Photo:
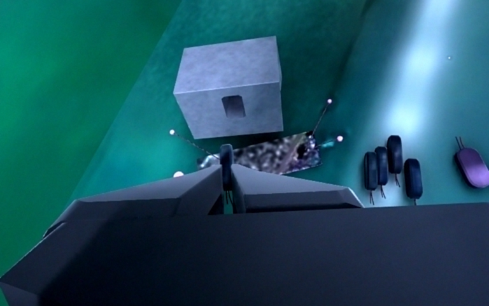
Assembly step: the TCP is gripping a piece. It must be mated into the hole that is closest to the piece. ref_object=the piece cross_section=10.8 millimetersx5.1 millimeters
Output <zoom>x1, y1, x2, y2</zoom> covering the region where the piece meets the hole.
<zoom>130, 80, 310, 260</zoom>
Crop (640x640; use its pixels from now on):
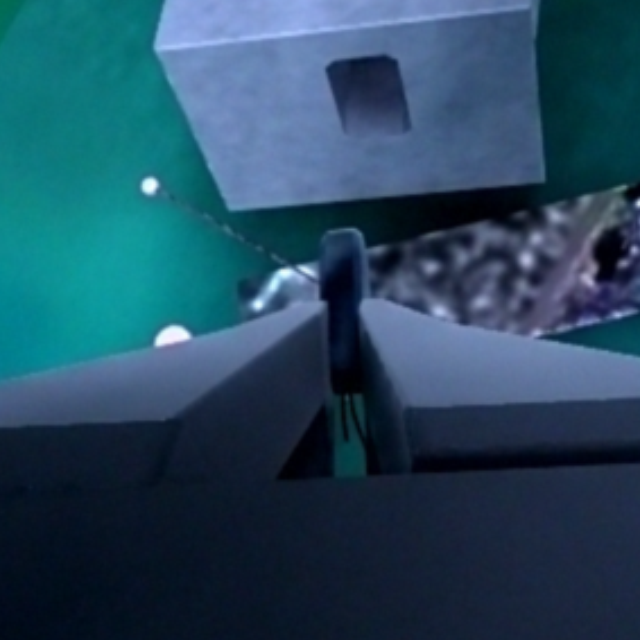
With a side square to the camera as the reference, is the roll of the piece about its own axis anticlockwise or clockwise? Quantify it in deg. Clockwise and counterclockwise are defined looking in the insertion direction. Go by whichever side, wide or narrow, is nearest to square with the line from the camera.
anticlockwise, 8°
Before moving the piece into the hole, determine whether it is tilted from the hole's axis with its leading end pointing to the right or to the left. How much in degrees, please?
left, 4°
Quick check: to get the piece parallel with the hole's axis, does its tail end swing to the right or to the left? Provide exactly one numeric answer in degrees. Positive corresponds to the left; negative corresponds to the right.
4
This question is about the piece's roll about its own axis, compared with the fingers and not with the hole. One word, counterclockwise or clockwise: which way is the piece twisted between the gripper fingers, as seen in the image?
counterclockwise
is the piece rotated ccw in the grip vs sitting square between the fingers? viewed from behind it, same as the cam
yes
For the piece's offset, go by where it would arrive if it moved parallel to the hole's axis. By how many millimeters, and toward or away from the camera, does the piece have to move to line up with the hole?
1.0 mm away from the camera.
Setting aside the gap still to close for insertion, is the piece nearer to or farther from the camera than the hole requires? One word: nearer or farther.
nearer
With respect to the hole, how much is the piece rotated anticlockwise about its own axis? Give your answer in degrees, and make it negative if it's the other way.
-3
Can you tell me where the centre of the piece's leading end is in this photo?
(344, 240)
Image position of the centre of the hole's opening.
(370, 99)
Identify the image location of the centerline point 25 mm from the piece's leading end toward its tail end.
(347, 413)
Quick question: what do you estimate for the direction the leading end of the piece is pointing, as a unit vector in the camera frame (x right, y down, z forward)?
[-0.05, -0.81, 0.59]
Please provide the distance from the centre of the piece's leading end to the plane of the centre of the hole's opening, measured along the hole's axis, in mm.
27.2 mm
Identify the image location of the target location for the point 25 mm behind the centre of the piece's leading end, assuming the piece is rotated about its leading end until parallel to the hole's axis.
(333, 411)
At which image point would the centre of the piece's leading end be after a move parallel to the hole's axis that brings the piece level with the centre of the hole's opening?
(355, 93)
